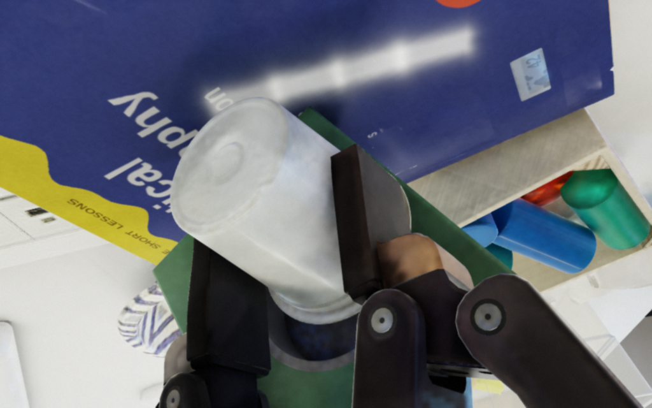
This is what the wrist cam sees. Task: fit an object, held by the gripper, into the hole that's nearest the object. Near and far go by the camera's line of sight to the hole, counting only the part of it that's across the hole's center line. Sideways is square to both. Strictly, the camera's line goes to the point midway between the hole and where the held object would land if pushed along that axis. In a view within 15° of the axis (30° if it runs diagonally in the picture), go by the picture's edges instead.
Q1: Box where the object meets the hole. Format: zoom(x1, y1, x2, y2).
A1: zoom(190, 50, 540, 400)
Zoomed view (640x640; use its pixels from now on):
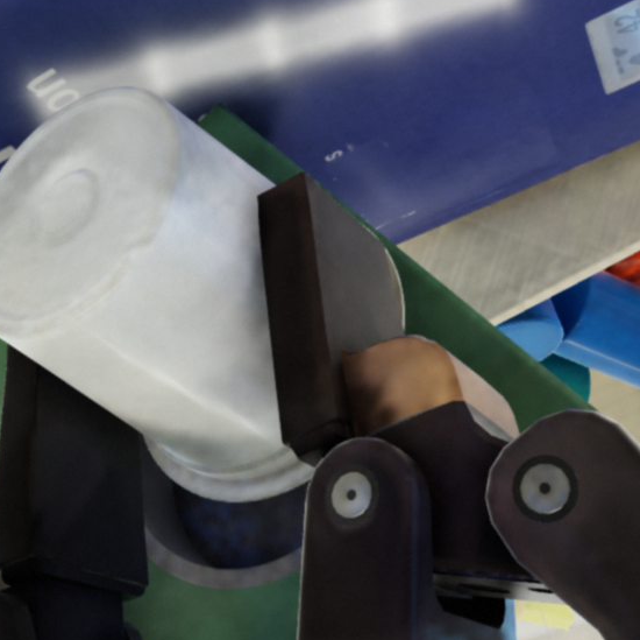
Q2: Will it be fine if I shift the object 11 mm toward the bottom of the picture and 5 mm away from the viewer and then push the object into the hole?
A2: No. Tilt the object's tail end 3.8° toward the viewer, pivoting on its leading end. Then make that move, and slide it straight in.
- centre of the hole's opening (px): (245, 416)
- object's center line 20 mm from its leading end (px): (185, 291)
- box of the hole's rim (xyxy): [124, 283, 383, 569]
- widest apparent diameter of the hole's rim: 301 px
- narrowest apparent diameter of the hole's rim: 241 px
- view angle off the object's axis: 42.6°
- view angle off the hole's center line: 37.2°
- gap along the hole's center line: 13 mm
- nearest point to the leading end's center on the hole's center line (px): (203, 388)
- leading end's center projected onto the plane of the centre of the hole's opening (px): (299, 377)
